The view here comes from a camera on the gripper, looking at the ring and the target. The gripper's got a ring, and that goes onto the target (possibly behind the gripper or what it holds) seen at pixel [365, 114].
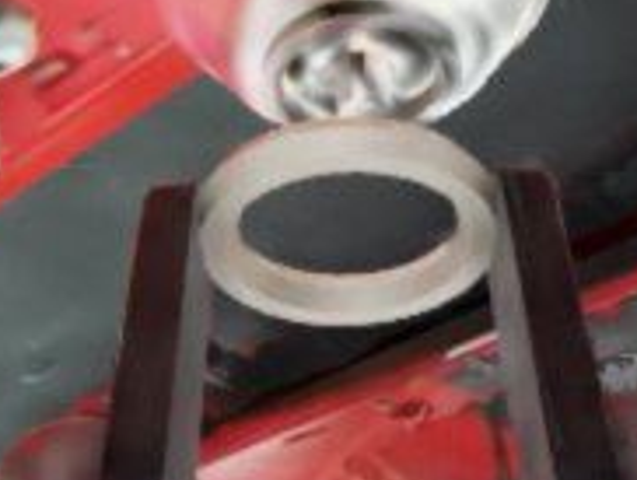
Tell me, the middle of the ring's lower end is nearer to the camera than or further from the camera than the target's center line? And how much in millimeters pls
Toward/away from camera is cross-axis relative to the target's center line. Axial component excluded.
1 mm further
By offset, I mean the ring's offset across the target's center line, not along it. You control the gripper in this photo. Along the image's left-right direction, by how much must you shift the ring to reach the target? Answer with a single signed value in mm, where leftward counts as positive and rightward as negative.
-3 mm
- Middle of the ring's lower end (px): (347, 209)
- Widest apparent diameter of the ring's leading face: 302 px
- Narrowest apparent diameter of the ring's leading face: 178 px
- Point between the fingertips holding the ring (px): (347, 207)
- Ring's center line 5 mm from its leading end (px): (348, 244)
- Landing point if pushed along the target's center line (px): (342, 118)
